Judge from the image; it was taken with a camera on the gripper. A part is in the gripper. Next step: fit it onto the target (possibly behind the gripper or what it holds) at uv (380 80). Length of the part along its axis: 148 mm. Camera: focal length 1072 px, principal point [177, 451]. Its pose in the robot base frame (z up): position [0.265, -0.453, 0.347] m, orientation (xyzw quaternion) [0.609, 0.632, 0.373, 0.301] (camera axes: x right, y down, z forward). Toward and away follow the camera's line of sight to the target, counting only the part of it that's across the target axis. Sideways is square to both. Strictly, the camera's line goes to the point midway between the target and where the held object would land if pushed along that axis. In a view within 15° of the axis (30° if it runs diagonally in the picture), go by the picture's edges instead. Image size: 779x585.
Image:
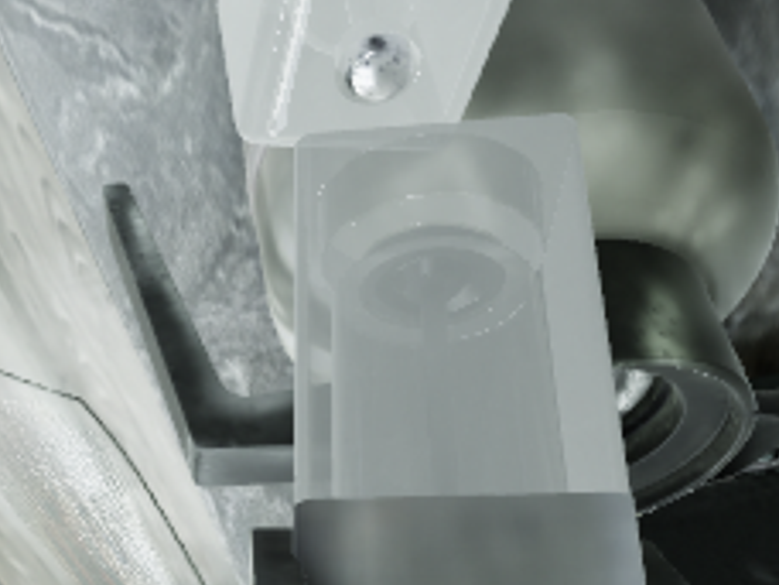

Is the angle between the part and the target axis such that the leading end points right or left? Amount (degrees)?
9 degrees right
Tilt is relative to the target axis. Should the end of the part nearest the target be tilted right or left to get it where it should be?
left
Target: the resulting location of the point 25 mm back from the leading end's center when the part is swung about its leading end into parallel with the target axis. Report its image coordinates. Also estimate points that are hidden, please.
[455, 309]
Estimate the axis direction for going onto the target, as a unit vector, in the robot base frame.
[0.00, 0.00, -1.00]
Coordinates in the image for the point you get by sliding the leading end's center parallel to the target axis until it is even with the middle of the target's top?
[404, 126]
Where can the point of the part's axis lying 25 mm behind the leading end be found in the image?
[434, 321]
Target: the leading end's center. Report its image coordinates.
[426, 207]
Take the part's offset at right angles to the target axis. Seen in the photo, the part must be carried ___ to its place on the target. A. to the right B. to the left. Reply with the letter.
B
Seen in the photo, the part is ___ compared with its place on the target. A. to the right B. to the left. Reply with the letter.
A
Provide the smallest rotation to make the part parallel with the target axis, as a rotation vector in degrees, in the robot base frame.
[-6, -9, 0]
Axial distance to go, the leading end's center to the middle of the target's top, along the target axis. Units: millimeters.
22 mm
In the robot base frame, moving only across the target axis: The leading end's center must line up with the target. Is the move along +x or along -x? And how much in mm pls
11 mm -x
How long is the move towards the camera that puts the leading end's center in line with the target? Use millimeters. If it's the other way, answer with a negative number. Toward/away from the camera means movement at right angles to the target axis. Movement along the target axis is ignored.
13
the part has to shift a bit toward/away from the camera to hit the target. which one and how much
toward, 13 mm
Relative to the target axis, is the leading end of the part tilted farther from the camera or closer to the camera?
closer
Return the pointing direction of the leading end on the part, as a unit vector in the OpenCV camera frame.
[0.04, -0.91, 0.42]
